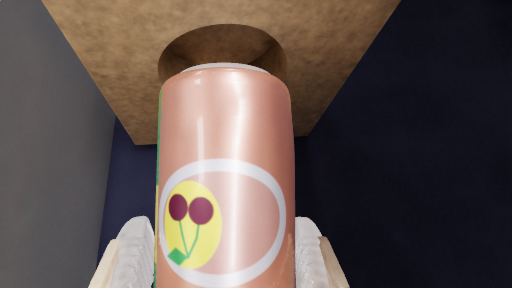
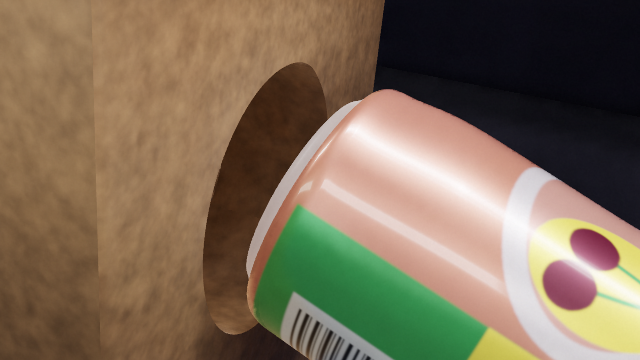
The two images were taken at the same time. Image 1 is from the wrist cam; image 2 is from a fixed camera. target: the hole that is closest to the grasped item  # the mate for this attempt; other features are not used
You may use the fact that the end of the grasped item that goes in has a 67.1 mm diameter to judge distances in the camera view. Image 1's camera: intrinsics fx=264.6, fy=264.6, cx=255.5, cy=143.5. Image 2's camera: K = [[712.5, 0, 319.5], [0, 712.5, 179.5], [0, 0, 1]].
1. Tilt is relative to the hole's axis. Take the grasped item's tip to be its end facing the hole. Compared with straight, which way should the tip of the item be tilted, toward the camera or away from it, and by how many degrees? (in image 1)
Away from the camera, 17°

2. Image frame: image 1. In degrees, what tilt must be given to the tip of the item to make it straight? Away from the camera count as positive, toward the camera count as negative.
+17°

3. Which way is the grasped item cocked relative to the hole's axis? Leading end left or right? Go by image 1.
right

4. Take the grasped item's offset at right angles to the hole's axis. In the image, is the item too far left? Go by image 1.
No

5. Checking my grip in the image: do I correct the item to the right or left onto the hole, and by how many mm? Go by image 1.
Left, 1 mm

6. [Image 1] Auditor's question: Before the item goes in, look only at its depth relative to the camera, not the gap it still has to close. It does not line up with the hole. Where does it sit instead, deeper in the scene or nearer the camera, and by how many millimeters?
Nearer the camera, 5 mm

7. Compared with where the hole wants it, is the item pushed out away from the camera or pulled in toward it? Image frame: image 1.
Pulled in

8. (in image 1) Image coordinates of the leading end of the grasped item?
(227, 83)

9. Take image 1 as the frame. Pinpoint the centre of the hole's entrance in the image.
(225, 75)

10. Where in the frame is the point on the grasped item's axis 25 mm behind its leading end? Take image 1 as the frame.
(227, 130)

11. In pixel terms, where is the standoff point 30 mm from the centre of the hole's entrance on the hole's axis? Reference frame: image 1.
(229, 123)

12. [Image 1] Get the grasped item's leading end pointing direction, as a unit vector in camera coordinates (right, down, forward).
[-0.01, -0.99, 0.13]

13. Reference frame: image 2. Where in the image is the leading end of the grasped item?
(308, 190)

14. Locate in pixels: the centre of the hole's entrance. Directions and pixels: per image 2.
(275, 199)

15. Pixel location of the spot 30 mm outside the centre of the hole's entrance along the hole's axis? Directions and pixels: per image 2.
(386, 228)

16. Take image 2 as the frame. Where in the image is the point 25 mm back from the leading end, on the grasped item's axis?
(393, 244)

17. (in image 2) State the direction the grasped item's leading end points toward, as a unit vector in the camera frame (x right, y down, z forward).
[-0.82, -0.52, 0.24]

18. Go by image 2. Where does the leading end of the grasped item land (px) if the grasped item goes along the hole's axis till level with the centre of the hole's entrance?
(276, 182)

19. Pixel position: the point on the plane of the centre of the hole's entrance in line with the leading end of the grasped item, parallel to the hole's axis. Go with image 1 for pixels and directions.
(225, 70)

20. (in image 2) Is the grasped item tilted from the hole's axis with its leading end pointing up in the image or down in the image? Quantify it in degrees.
up, 18 deg

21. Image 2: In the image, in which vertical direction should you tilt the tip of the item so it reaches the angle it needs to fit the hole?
Down

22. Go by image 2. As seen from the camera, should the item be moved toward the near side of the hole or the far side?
far

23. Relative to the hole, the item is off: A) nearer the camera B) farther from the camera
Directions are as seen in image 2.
A
